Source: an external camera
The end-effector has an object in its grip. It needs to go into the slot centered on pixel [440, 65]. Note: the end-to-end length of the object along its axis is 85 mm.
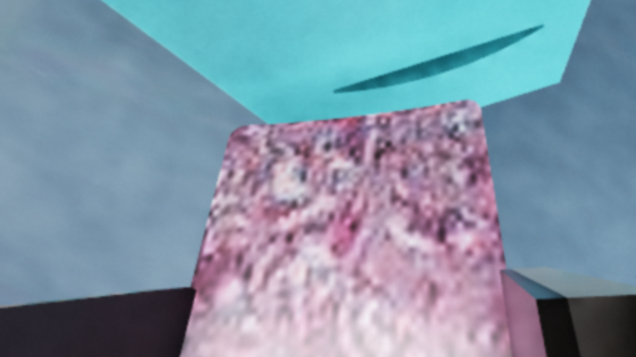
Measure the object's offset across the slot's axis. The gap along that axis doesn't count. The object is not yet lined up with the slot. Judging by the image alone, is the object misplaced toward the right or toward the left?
Toward the left
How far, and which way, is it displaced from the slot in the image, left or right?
23.8 mm left
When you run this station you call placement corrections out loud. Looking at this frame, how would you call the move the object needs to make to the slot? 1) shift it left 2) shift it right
2
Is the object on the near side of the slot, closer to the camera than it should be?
Yes
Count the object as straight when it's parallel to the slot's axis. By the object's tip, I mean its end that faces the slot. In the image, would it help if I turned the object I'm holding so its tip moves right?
No
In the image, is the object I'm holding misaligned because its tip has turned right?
Yes
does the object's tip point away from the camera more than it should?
no
